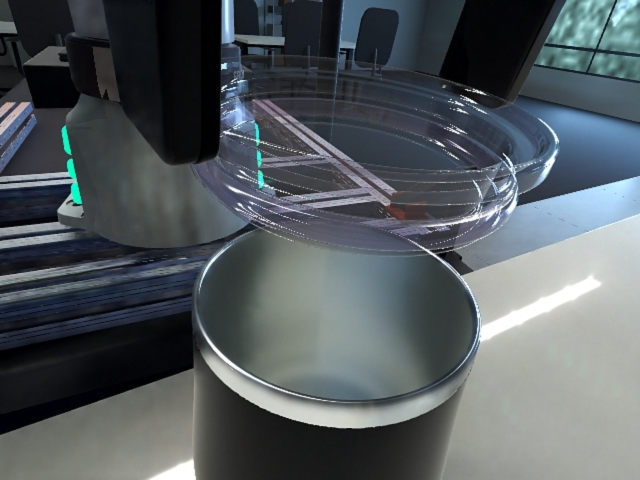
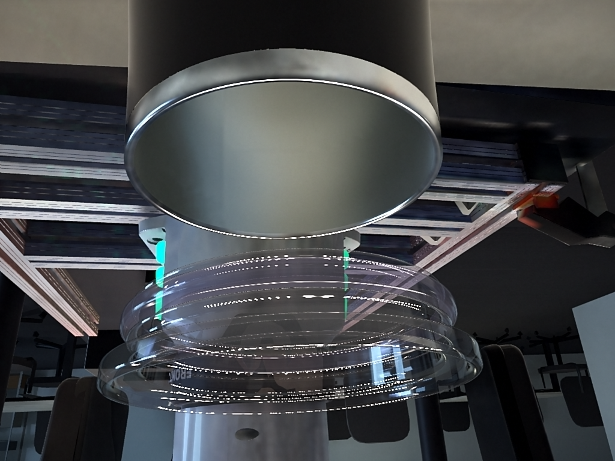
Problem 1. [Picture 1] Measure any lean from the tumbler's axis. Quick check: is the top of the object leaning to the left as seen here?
No.
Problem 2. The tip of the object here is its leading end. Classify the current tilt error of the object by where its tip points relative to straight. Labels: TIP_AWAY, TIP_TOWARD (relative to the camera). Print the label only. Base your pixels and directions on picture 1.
TIP_AWAY
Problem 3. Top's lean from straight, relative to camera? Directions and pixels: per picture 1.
3.7° toward the camera.
